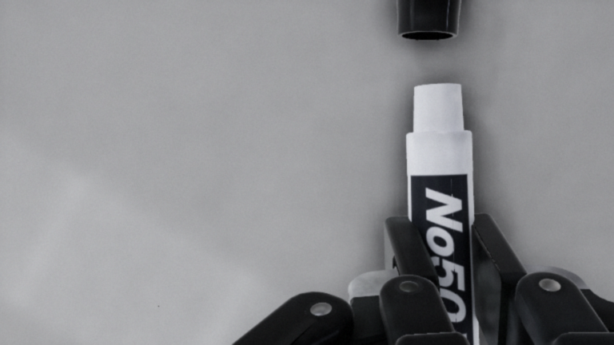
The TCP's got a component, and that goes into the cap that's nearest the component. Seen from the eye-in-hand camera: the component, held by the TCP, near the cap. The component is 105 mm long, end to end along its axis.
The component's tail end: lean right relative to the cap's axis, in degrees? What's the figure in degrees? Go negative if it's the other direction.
4
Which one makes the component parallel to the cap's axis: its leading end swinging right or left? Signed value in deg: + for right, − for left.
4
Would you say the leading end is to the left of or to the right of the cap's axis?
Right
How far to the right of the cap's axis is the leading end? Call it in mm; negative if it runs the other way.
3.1
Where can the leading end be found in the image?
(437, 86)
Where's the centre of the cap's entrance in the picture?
(427, 35)
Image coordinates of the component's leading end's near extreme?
(437, 83)
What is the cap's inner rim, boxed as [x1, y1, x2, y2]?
[401, 31, 453, 40]
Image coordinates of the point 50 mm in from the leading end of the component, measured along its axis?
(442, 275)
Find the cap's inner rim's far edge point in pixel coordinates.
(427, 40)
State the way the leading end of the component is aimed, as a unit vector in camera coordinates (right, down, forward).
[-0.03, -1.00, -0.02]
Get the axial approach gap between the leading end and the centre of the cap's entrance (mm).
13.1 mm
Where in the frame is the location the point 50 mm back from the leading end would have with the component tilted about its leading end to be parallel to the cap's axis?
(429, 274)
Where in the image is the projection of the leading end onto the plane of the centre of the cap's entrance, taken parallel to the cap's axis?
(439, 36)
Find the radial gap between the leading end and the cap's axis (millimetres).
3.1 mm
